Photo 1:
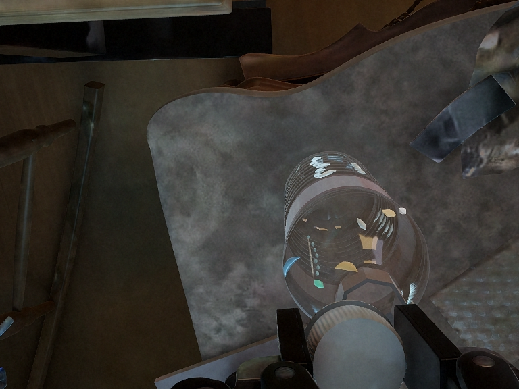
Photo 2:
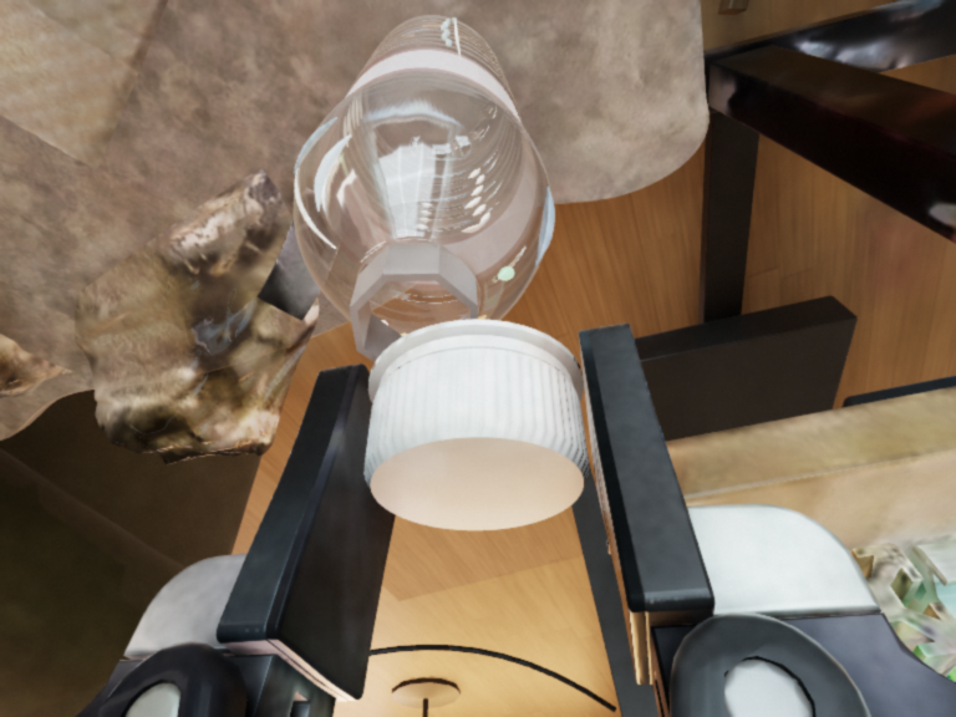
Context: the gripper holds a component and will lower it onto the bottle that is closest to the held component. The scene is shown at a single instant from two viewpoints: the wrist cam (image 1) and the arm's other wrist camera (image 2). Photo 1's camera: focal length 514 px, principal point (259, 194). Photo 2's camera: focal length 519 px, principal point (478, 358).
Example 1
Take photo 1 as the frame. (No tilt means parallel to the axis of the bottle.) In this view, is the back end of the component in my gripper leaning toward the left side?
No

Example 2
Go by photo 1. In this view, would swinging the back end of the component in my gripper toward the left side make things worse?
No

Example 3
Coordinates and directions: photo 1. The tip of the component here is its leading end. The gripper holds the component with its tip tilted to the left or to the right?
The tip is tilted to the left.

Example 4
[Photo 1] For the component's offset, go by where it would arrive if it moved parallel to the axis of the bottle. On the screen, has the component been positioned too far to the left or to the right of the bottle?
It has been positioned too far to the left.

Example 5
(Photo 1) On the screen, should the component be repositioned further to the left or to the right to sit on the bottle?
It should be repositioned further to the right.

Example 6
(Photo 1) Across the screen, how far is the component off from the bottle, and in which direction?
11.2 mm to the left

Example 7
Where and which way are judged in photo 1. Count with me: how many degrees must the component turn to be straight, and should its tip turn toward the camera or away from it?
10 degrees, toward the camera.

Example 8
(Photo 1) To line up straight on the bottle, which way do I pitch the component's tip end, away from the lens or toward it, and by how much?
Toward the lens, 10°
